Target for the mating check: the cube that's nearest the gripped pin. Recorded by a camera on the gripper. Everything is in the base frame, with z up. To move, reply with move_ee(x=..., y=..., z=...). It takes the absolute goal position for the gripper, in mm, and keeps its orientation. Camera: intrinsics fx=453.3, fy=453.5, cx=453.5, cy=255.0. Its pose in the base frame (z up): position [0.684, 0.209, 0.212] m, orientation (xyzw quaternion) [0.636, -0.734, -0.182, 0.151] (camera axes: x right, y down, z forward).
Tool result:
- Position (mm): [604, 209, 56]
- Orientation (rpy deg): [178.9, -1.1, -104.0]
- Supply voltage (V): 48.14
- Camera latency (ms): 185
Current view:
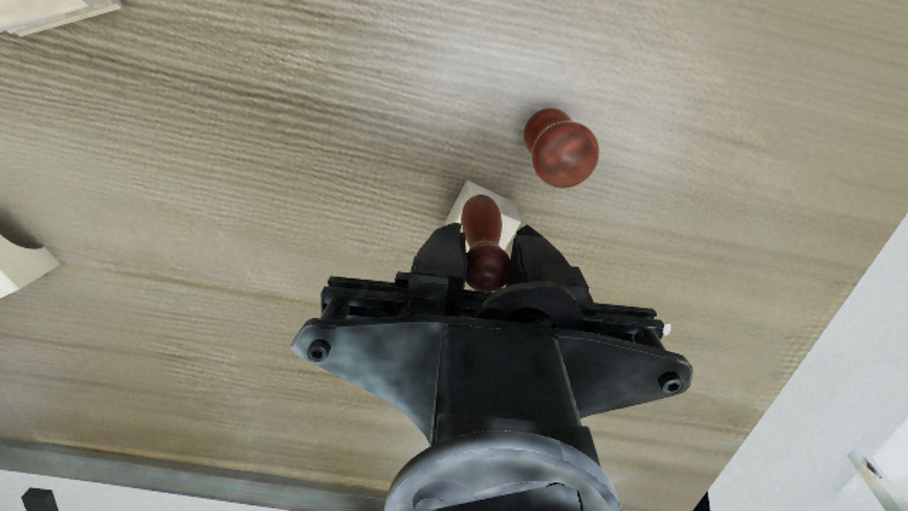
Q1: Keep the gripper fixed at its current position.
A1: move_ee(x=604, y=209, z=56)
